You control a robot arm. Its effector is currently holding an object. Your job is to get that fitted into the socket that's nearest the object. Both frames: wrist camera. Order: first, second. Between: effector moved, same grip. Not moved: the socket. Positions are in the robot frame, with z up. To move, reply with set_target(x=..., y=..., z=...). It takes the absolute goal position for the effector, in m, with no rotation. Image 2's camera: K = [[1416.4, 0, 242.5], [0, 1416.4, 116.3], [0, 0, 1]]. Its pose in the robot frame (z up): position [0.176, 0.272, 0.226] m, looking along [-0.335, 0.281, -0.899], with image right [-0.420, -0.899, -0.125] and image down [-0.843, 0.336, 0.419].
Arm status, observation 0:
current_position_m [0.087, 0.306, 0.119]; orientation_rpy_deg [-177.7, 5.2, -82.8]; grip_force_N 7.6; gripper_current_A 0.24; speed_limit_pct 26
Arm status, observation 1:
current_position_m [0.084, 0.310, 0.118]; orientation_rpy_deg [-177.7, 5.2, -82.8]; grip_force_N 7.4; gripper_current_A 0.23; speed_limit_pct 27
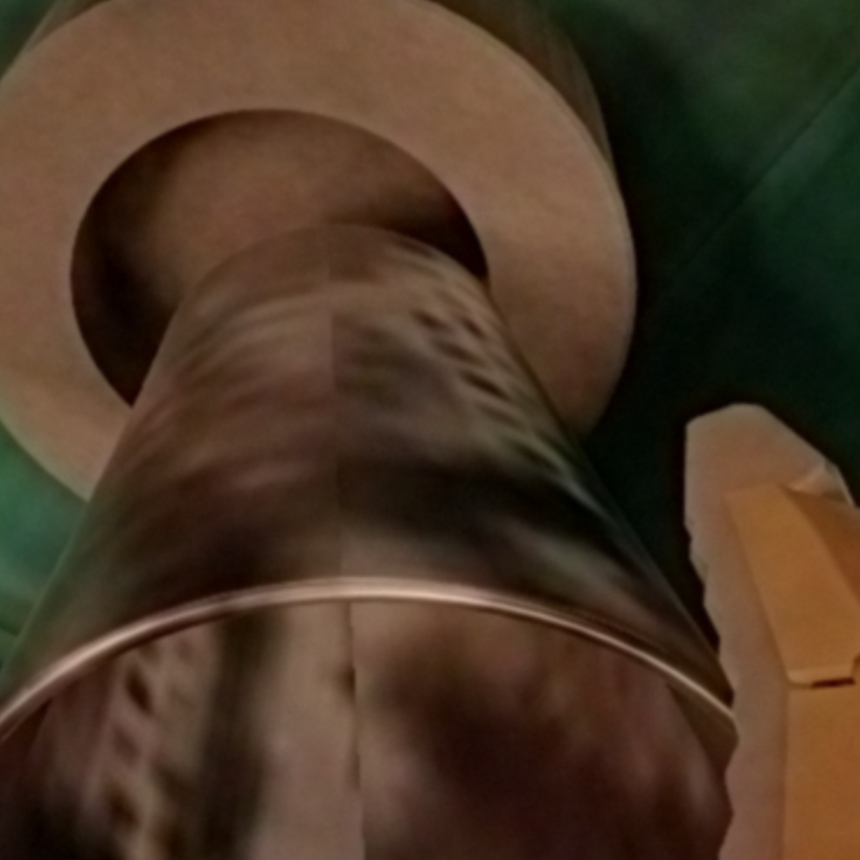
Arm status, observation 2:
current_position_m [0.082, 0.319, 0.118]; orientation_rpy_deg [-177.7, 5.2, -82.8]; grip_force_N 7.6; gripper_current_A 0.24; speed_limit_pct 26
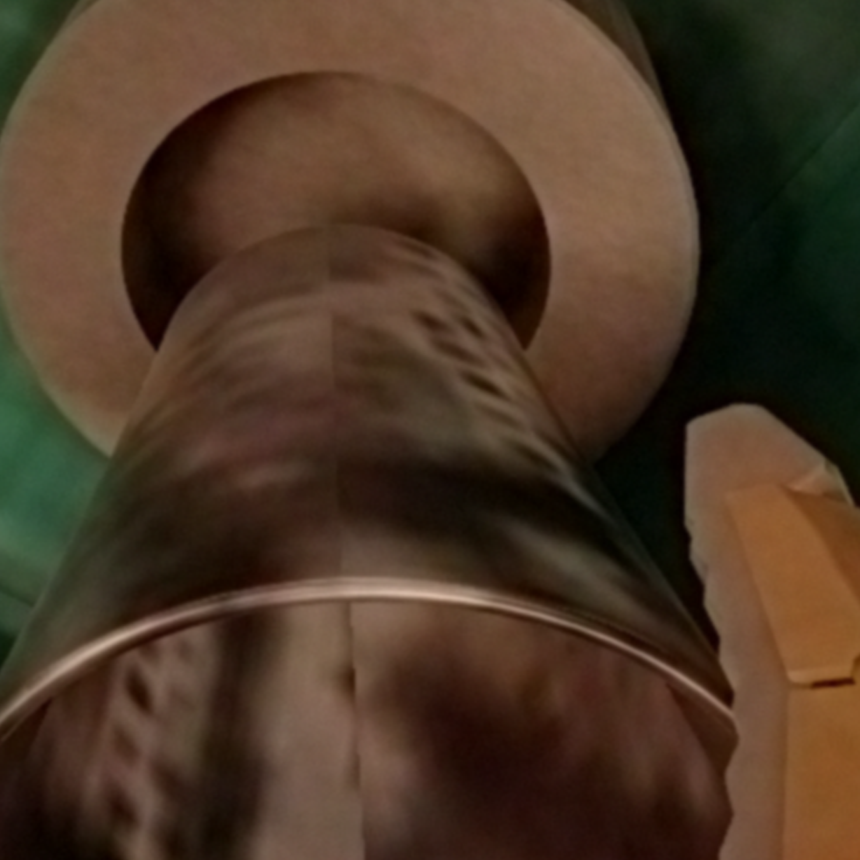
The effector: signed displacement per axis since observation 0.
[-0.005, 0.013, -0.001]
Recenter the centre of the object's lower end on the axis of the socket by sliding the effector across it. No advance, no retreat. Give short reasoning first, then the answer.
Now at [0.082, 0.319, 0.118]
Move by [0.012, -0.004, 0.000]
x: 0.082 + 0.012 = 0.094
y: 0.319 - 0.004 = 0.315
z: 0.118 + 0.000 = 0.118
Answer: set_target(x=0.094, y=0.315, z=0.118)
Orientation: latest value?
[-177.7, 5.2, -82.8]
